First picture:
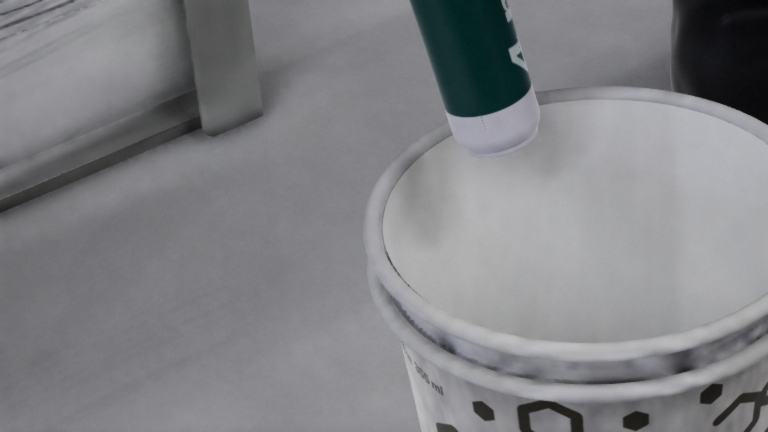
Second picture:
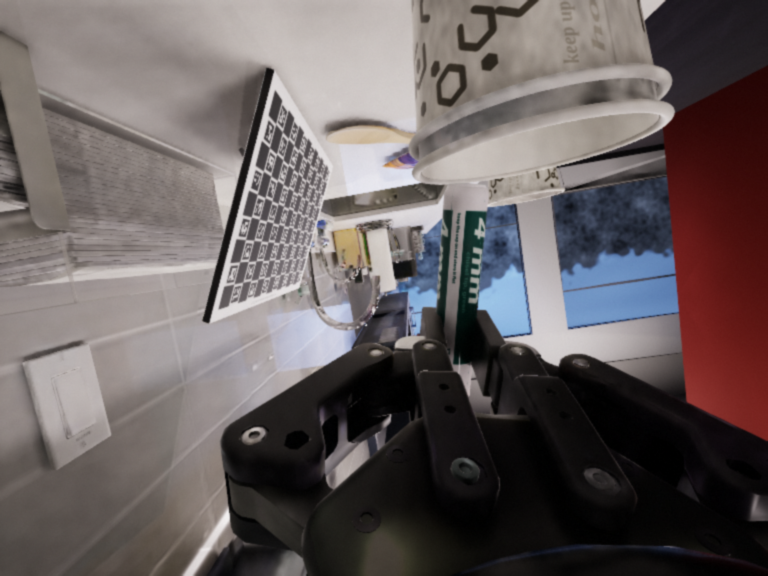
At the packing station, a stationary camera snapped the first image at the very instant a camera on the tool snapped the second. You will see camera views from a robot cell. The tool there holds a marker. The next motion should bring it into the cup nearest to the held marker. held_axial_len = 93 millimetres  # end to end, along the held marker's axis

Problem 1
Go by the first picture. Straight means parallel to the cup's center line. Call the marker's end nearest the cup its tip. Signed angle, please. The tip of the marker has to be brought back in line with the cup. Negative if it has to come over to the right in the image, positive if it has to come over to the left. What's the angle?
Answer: 13°
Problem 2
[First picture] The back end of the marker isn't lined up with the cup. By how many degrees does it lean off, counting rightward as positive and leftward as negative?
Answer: -13°
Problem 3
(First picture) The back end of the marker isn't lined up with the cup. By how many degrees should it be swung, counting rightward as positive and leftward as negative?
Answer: +13°
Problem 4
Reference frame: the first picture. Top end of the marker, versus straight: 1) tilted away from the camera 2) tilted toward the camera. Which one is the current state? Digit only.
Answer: 1
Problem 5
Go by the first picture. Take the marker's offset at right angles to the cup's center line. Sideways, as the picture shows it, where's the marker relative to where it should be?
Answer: Too far left
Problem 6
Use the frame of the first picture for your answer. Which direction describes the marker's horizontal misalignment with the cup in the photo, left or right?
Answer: Left
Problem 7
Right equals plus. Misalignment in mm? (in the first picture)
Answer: -17 mm
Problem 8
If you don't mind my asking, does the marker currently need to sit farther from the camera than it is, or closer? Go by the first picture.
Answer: closer
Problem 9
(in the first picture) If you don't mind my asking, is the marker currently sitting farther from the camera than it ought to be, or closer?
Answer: farther
